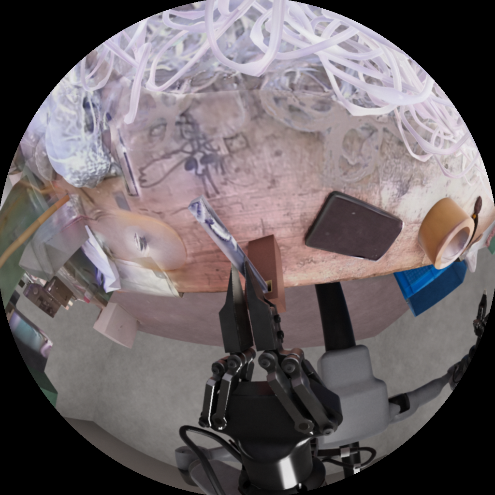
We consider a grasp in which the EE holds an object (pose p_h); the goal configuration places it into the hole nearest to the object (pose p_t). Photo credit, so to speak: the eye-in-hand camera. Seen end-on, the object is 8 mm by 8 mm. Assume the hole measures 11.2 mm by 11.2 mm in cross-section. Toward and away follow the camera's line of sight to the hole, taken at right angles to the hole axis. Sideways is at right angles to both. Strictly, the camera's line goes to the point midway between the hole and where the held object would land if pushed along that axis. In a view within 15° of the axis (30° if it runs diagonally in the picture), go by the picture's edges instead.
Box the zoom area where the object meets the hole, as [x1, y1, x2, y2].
[220, 240, 320, 340]
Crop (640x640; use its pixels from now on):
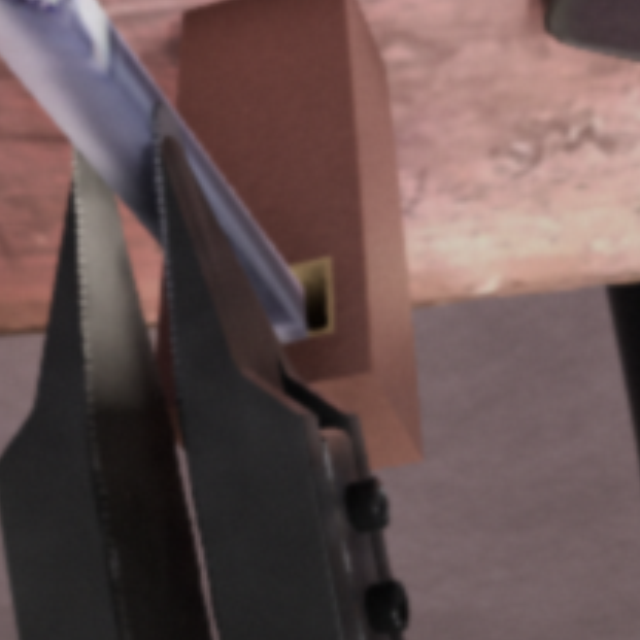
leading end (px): [278, 320]
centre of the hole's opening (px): [288, 302]
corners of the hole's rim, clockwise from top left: [252, 278], [325, 262], [327, 327], [251, 343]
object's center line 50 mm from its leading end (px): [98, 91]
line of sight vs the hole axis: 39°
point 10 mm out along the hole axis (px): [264, 263]
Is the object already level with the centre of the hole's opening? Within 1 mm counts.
no
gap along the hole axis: 4.4 mm
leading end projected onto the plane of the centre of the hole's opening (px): [289, 336]
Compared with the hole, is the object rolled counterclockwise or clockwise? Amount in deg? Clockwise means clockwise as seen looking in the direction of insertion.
counterclockwise, 3°
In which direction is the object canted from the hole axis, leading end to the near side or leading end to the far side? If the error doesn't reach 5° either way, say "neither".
neither
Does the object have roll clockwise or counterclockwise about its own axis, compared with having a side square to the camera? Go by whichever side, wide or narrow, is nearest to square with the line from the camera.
clockwise
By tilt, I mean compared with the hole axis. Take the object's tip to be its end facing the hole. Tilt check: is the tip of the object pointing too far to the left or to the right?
right
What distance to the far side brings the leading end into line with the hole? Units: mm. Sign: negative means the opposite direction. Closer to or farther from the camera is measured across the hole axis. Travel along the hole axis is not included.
+5.1
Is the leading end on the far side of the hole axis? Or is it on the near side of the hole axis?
near side
